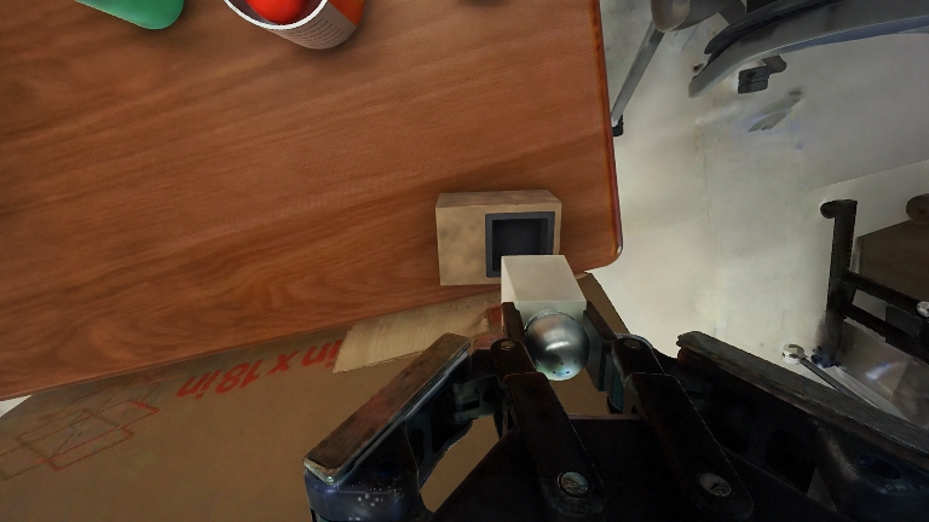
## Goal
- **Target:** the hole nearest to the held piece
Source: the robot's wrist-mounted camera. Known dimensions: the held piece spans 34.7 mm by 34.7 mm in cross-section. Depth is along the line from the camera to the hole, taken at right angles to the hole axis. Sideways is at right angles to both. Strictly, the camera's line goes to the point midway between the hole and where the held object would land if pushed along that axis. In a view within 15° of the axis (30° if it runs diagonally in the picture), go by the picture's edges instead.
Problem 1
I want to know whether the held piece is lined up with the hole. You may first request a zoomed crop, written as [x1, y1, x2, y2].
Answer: [390, 200, 660, 470]
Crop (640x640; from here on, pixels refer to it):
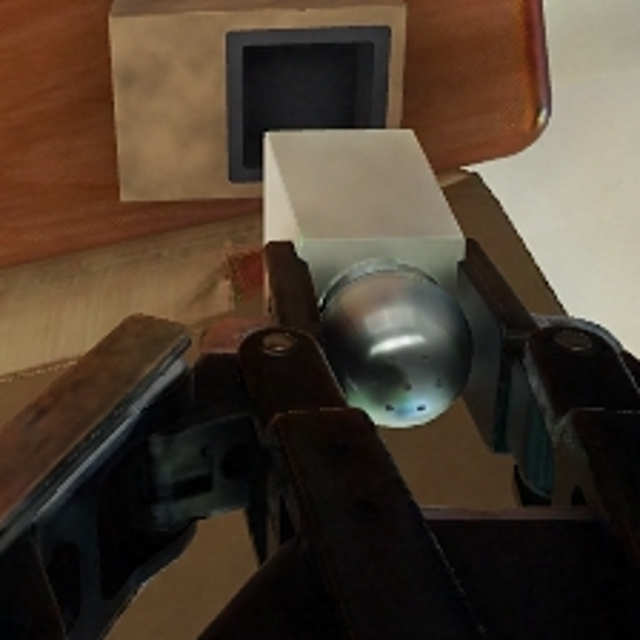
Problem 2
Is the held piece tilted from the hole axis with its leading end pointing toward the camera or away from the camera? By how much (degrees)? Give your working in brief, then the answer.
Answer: If it were straight, the held piece would be seen about 27° from end-on
It's seen about 23° from end-on
Its rear end leans 27 - 23 = 4° toward the camera, so its leading end points away from the camera
Answer: 4° away
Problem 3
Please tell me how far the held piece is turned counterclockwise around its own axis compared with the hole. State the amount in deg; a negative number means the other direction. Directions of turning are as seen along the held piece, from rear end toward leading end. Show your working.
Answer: Across its leading end, its midline runs from (264, 199) to (409, 197)
Matched to the hole, that would run from (264, 199) to (409, 196)
So it's rolled about 0°
Answer: 0
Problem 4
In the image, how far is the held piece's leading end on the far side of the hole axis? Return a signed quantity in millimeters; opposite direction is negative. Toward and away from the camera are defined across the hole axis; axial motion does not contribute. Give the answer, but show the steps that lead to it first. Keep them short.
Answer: Leading end at (336, 198), hole at (307, 106)
Gap along the axis ≈ 34.7 mm
Pushed straight in, it lands at (315, 145)
Its miss has a component of 39.0 px away from the camera
Scale that way ≈ 3.38 px/mm
Offset = 39.0 / 3.38 = 11.5 mm
Answer: 11.5
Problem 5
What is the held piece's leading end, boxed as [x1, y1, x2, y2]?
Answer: [264, 127, 413, 264]
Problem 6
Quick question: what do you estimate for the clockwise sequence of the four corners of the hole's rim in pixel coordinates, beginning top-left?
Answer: (241, 45), (374, 41), (369, 164), (243, 168)
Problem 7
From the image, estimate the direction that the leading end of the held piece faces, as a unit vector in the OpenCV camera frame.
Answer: [0.04, -0.30, 0.95]
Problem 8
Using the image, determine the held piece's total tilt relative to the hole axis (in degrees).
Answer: 4
